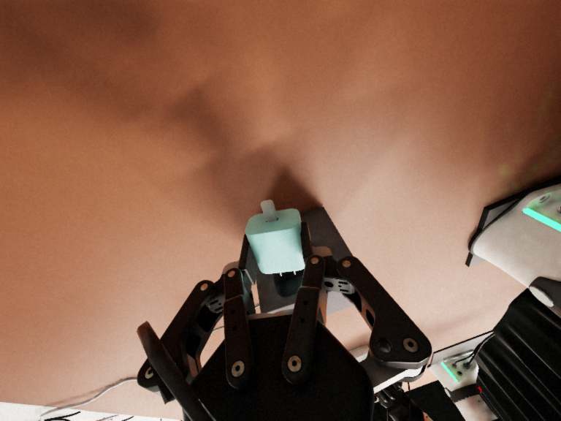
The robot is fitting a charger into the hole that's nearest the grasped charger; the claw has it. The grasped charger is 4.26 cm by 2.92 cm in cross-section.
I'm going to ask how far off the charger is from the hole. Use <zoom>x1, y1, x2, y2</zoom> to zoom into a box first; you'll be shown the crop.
<zoom>220, 160, 380, 320</zoom>
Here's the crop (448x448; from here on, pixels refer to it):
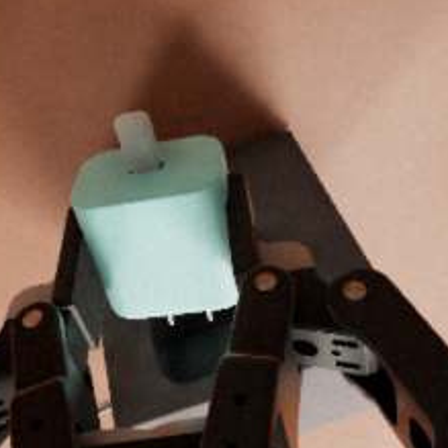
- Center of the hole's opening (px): x=217, y=325
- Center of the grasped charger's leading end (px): x=191, y=316
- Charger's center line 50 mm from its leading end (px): x=152, y=190
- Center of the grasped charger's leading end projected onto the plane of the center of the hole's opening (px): x=202, y=343
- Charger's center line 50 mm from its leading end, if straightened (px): x=152, y=216

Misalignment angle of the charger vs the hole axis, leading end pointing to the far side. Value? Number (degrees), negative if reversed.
-12

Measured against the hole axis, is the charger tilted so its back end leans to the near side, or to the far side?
Far side

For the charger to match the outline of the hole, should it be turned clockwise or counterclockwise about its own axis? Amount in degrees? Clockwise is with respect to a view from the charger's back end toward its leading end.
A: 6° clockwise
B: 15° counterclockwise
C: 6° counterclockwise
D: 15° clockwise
B

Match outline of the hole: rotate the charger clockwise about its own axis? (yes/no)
No

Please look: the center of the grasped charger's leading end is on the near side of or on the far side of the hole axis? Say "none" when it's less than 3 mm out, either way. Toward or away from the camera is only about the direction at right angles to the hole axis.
Near side

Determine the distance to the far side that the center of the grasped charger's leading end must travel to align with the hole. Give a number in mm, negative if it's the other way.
4

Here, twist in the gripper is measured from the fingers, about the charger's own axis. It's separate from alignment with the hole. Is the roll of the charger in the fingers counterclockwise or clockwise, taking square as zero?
Clockwise

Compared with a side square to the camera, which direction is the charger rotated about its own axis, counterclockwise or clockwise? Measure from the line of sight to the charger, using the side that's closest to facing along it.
Clockwise
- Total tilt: 12°
